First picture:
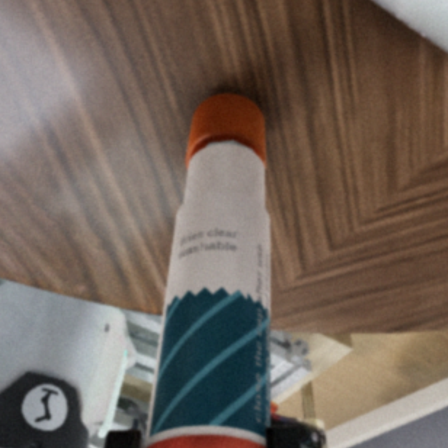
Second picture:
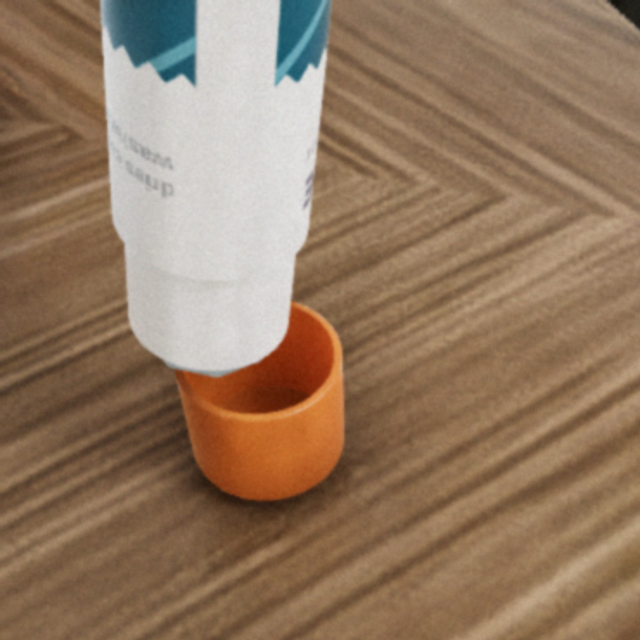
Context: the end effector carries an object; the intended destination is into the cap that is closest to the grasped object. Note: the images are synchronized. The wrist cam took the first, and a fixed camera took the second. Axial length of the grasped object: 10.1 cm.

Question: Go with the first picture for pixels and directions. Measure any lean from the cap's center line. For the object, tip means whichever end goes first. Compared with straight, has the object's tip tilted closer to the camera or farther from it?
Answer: Closer to the camera.

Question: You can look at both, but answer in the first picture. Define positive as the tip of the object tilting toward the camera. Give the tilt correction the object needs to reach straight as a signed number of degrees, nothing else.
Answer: -8

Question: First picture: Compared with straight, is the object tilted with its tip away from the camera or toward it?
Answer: It's tilted with its tip toward the camera.

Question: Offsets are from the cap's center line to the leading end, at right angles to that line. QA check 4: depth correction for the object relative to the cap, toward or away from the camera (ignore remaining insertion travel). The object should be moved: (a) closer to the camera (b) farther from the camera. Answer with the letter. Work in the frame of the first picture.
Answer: b

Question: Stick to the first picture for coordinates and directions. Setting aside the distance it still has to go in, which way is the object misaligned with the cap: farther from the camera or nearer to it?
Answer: Nearer
